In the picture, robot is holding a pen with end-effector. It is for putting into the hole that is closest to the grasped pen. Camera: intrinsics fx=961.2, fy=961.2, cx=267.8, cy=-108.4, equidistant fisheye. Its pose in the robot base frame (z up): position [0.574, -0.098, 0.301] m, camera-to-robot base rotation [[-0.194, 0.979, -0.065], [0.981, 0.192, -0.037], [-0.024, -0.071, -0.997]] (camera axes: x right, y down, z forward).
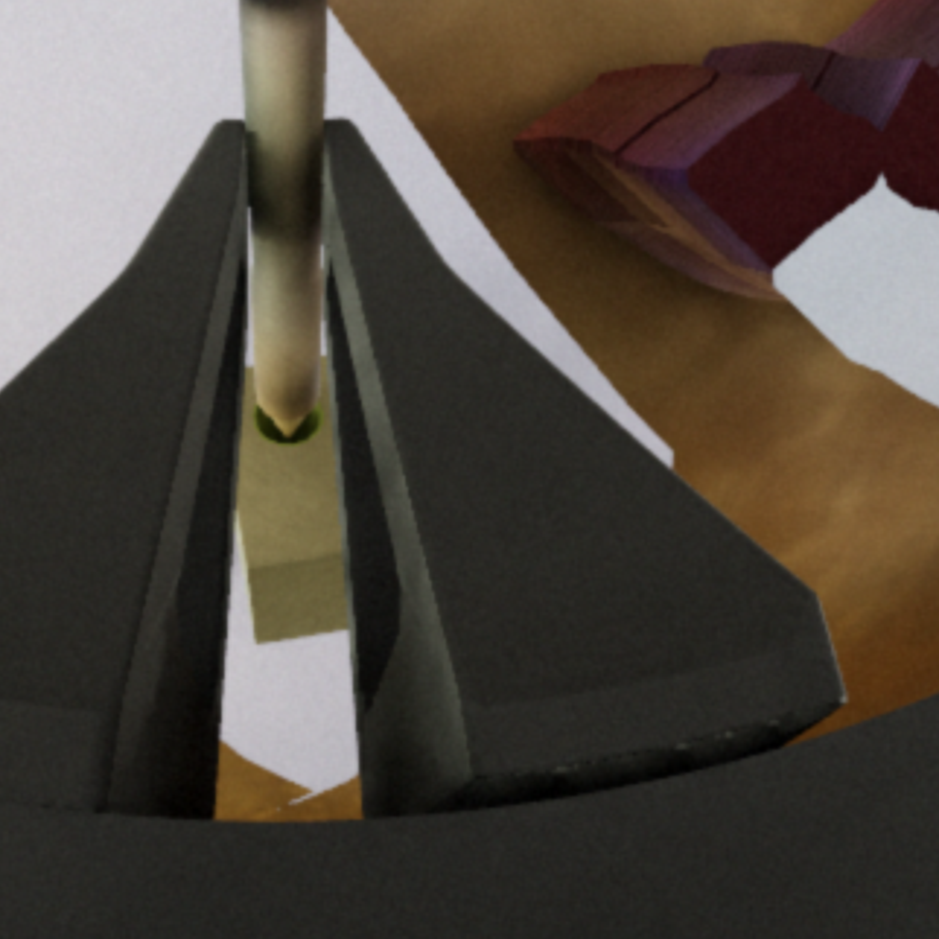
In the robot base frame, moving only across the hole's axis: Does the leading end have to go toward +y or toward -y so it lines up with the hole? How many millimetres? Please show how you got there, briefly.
Move to the right ≈ 0.1 mm, along [-0.21, 0.98, -0.01]
Move further from the camera ≈ 3.9 mm, along [-0.52, -0.12, -0.84]
y: 0.1 × 0.98 + 3.9 × -0.12 = -0.4 mm
So: 0.4 mm -y

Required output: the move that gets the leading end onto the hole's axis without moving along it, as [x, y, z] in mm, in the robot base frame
[-2.0, -0.4, -3.3]

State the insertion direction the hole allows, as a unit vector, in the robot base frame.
[0.83, 0.17, -0.54]

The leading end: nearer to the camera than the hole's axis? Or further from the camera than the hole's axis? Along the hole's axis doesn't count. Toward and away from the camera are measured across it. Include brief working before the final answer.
Leading end at (287, 433), hole at (288, 416)
Gap along the axis ≈ 0.7 mm
Pushed straight in, it lands at (287, 436)
Its miss has a component of 19.6 px nearer to the camera
Scale that way ≈ 5.05 px/mm
Offset = 19.6 / 5.05 = 3.9 mm
So: Nearer
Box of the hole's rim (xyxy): [255, 389, 321, 443]
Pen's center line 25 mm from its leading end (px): (287, 354)
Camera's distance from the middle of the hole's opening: 16.6 cm
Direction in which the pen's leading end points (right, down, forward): [0.02, 0.87, 0.49]
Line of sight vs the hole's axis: 30°
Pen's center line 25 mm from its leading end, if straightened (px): (287, 351)
